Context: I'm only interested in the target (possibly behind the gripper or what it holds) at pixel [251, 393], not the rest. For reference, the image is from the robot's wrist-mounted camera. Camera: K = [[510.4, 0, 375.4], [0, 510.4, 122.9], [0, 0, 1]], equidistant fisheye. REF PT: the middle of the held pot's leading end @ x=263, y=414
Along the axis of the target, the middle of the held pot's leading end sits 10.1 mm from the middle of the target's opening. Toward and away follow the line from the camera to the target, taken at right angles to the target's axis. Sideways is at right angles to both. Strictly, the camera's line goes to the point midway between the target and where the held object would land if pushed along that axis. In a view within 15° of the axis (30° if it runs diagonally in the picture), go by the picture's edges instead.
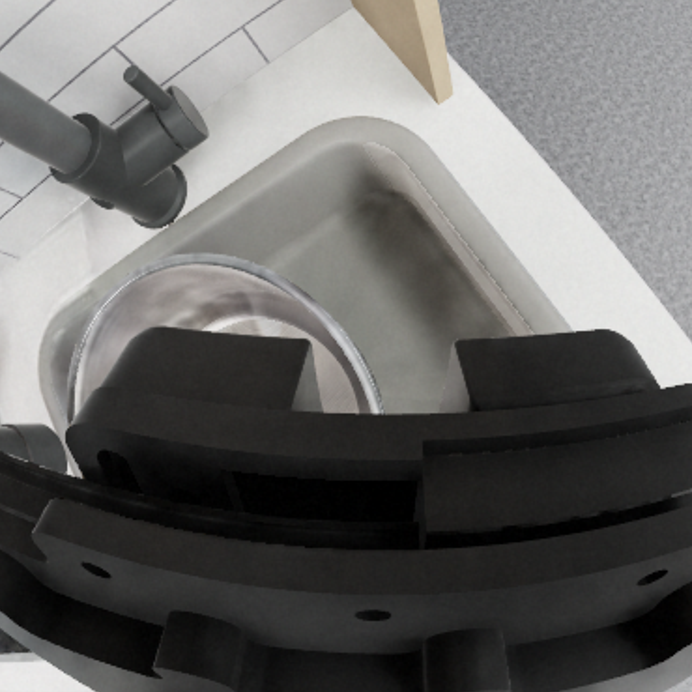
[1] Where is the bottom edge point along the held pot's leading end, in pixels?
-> x=295, y=516

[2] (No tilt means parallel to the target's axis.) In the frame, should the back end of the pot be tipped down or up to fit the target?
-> up

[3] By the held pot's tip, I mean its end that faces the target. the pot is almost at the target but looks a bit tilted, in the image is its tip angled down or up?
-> its tip is angled up.

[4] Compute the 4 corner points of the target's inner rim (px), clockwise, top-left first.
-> x=35, y=343, x=366, y=106, x=593, y=404, x=164, y=618

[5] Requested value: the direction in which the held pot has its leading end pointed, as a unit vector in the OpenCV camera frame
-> [0.23, 0.35, 0.91]

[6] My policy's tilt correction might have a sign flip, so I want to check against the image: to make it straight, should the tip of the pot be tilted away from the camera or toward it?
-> The tip should be tilted away from the camera.

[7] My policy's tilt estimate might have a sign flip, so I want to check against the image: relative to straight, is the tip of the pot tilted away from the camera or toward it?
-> The tip is tilted toward the camera.

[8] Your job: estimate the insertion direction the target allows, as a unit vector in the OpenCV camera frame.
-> [0.21, 0.41, 0.89]

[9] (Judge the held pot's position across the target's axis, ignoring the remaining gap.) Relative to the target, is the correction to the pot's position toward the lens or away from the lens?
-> Away from the lens

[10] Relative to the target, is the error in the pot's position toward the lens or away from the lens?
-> Toward the lens

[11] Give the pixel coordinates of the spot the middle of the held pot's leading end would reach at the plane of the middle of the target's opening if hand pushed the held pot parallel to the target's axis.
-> x=273, y=412

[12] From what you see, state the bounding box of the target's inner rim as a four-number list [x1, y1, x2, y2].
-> [35, 106, 593, 618]

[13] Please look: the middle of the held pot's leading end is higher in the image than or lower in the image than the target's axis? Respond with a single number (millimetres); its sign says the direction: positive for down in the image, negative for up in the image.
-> 9.7

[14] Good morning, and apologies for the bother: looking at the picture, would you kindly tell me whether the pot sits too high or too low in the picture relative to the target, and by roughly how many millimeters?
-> Too low, by 9.7 mm
